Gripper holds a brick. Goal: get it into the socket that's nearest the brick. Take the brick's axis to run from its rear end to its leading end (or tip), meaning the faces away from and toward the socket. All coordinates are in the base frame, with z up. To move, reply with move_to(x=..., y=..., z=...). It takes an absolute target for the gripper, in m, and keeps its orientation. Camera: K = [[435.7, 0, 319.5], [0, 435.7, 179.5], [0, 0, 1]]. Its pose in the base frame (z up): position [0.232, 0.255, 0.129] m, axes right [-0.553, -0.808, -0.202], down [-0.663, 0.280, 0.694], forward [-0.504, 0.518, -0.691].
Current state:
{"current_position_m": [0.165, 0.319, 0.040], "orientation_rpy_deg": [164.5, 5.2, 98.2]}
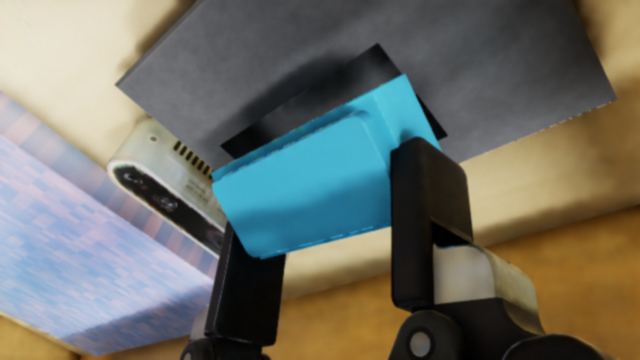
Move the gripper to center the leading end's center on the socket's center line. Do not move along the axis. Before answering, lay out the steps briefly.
Now at [0.165, 0.319, 0.040]
Move by [0.003, 0.007, 0.000]
x: 0.165 + 0.003 = 0.168
y: 0.319 + 0.007 = 0.326
z: 0.040 + 0.000 = 0.040
So: move_to(x=0.168, y=0.326, z=0.040)
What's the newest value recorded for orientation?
[164.5, 5.2, 98.2]
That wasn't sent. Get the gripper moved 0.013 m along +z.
move_to(x=0.165, y=0.319, z=0.053)
